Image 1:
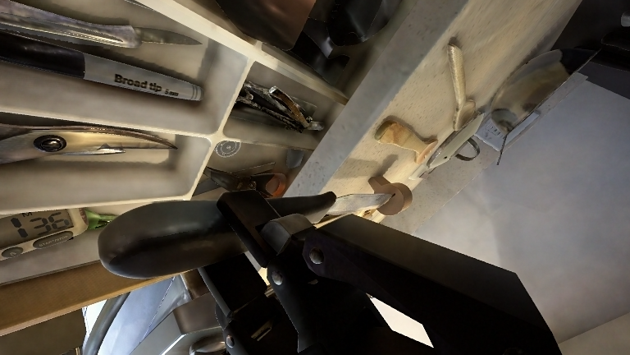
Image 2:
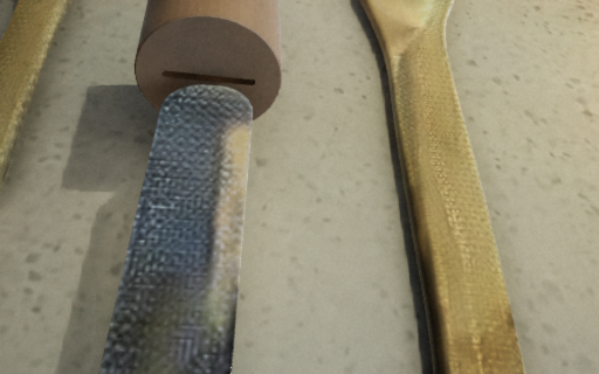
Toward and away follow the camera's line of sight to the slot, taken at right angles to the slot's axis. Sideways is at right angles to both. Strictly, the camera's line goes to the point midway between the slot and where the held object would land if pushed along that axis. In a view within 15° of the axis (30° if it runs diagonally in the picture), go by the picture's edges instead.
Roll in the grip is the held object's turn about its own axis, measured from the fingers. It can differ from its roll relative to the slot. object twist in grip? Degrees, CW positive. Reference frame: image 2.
+3°
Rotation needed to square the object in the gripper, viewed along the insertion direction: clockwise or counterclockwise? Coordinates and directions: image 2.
Counterclockwise
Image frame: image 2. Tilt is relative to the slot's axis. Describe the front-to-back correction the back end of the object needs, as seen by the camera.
Leaning toward the camera
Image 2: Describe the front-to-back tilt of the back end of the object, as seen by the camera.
Leaning away from the camera
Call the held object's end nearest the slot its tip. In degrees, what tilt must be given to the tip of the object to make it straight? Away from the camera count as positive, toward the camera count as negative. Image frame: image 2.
+3°
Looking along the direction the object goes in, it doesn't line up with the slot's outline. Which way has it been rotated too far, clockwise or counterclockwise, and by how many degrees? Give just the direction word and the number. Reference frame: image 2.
counterclockwise 6
